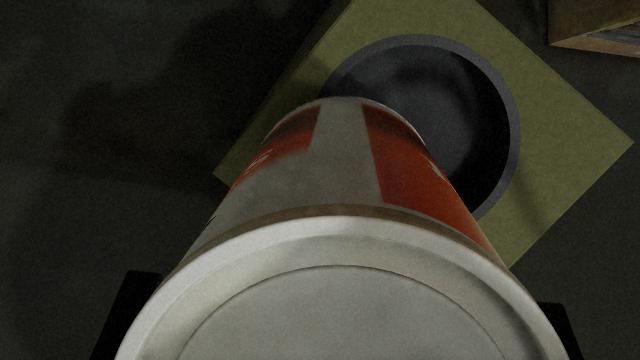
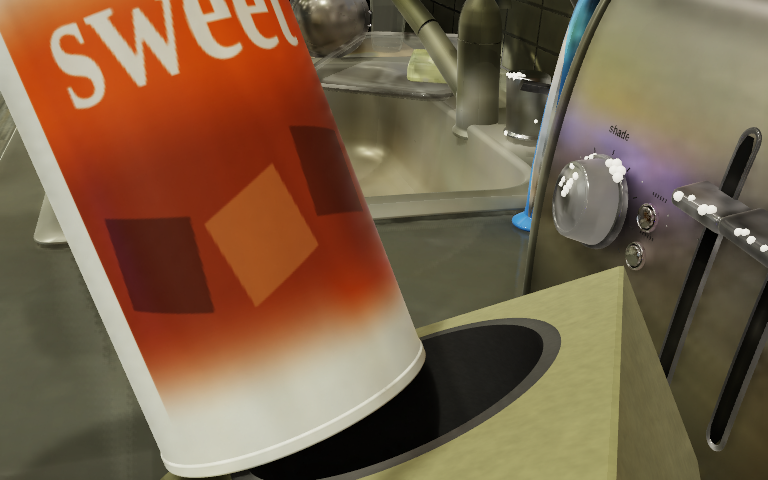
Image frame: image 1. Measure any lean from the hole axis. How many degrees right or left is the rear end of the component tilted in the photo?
2° right.
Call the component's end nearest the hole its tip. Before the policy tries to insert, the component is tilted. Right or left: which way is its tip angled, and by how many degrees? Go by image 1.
Left, 2 degrees
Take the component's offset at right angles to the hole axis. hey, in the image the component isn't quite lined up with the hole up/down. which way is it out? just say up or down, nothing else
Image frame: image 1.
down
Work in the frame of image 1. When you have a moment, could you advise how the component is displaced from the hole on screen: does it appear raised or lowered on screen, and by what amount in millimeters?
Lowered, 19 mm
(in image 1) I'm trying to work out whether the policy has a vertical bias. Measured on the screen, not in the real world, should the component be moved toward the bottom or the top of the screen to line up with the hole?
Top
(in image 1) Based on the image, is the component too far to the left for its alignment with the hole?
Yes
